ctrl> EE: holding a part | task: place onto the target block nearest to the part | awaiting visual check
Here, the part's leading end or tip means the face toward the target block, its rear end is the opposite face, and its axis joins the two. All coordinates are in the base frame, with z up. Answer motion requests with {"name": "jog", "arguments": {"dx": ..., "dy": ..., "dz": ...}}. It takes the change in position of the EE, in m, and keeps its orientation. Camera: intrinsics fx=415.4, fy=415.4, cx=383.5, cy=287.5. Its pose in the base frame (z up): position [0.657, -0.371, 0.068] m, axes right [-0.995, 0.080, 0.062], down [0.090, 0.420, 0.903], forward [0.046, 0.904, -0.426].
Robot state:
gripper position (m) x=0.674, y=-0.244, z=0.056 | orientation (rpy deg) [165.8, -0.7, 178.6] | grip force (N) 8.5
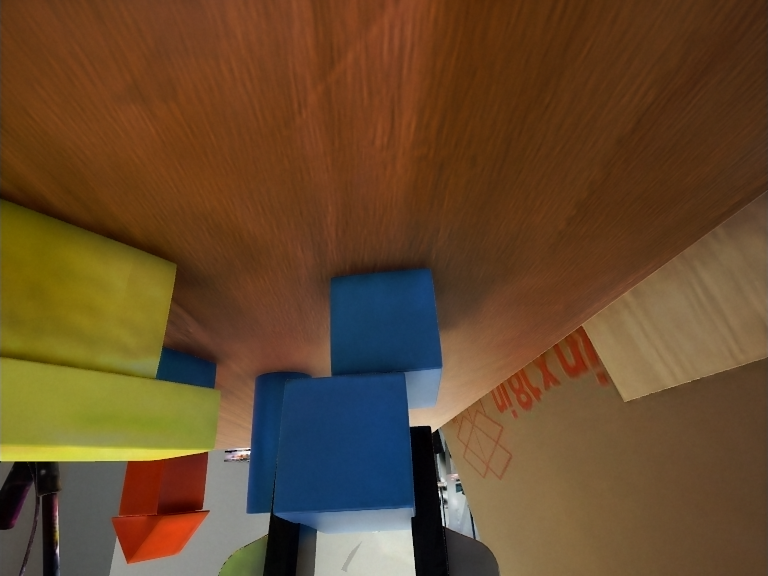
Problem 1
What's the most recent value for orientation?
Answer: [165.8, -0.7, 178.6]
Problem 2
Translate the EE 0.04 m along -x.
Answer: {"name": "jog", "arguments": {"dx": -0.040, "dy": 0.000, "dz": 0.000}}
